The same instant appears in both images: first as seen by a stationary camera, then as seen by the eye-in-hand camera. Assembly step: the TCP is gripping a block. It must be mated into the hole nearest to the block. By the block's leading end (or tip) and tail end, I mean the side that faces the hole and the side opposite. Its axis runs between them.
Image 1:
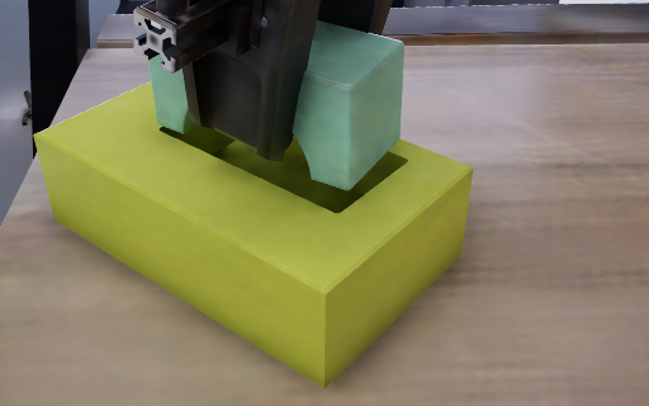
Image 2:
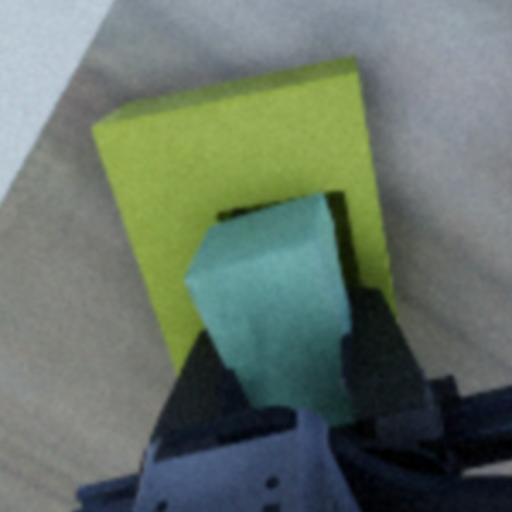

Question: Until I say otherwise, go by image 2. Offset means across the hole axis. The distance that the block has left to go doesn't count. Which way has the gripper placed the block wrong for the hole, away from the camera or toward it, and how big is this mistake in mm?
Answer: Toward the camera, 2.0 mm.
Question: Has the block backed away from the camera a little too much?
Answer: No
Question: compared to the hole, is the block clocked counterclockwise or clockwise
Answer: counterclockwise
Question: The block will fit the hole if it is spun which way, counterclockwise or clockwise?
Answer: clockwise
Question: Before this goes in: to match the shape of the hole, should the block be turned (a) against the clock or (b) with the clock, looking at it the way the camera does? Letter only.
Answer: b
